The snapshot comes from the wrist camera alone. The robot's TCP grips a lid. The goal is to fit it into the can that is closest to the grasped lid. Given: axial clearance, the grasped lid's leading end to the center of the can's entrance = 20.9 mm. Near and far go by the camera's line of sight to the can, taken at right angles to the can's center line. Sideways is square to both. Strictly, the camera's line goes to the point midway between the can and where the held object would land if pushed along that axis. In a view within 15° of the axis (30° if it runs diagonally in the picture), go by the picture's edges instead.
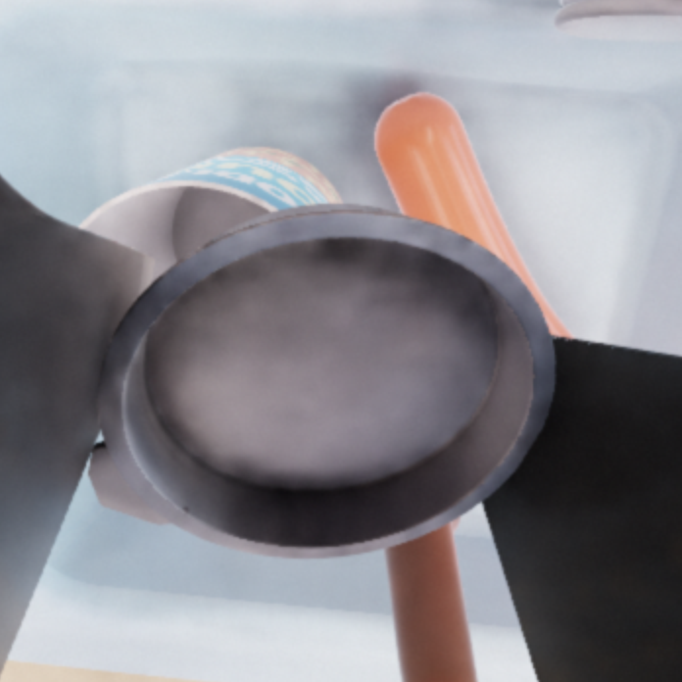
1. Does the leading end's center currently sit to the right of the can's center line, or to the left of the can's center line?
right
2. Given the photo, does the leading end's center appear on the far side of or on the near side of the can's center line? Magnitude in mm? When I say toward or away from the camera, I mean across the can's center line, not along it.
13.2 mm to the near side
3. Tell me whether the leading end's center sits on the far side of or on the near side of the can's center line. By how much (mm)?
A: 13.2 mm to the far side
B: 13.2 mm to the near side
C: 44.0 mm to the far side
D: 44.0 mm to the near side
B
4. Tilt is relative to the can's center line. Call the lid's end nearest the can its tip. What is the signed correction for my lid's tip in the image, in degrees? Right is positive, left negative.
12.1°
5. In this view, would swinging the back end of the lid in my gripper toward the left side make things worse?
No
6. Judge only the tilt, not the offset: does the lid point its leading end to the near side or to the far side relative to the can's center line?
near side
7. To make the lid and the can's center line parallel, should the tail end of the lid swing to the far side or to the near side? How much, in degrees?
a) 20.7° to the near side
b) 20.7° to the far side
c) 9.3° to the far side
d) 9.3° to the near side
d
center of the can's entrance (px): [196, 330]
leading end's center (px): [326, 368]
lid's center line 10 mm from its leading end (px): [332, 411]
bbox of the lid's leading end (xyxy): [142, 204, 501, 488]
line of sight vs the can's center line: 28.1°
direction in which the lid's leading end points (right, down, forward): [-0.08, -0.49, 0.87]
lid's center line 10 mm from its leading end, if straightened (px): [322, 399]
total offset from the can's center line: 27.9 mm
